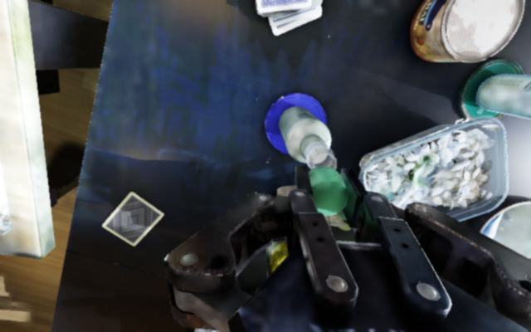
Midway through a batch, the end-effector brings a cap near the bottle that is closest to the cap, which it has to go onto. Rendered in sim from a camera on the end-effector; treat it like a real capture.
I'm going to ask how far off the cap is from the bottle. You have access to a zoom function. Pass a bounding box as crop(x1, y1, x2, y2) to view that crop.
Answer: crop(260, 110, 360, 210)
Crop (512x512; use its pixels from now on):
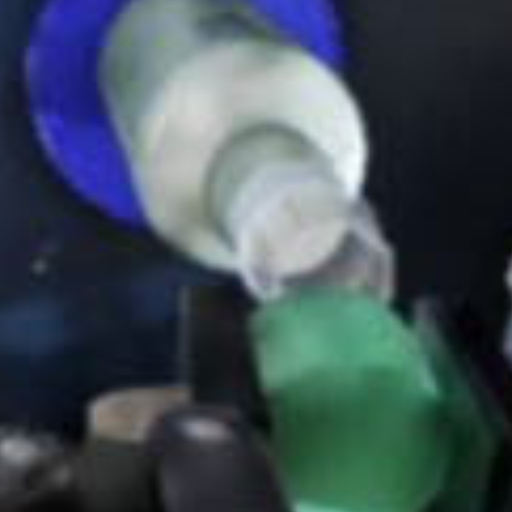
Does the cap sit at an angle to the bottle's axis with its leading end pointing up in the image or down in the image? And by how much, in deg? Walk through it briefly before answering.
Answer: Leading end at [319, 372]
20 mm back along its center line: [344, 453]
If it were straight, that would be at [361, 448]
The difference has a component of 5.4 px down in the image
At about 7.6 px/mm, that's 5.4 / 7.6 = 0.7 mm
Its back end leans asin(0.7 / 20) = 2° that way, so its leading end points up in the image
Answer: Up, 2 deg
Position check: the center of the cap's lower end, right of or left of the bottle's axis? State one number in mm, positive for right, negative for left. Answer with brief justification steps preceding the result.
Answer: Leading end at [319, 372], bottle at [331, 281]
Gap along the axis ≈ 36.1 mm
Pushed straight on, it lands at [261, 270]
Its miss has a component of 71.0 px left
Scale that way ≈ 6.26 px/mm
Offset = 71.0 / 6.26 = 11.3 mm
Answer: -11.3
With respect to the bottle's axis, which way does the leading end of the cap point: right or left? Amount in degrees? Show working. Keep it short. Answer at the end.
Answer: Leading end at [319, 372]
20 mm back along its center line: [344, 453]
If it were straight, that would be at [361, 448]
The difference has a component of 16.8 px left
At about 8.45 px/mm, that's 16.8 / 8.45 = 2.0 mm
Its back end leans asin(2.0 / 20) = 6° that way, so its leading end points right
Answer: Right, 6 deg
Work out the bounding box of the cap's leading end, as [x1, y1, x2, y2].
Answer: [223, 285, 415, 453]
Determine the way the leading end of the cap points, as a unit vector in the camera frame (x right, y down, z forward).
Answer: [0.06, -0.41, 0.91]
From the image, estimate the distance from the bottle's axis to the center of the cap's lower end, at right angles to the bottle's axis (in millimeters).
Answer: 11.5 mm
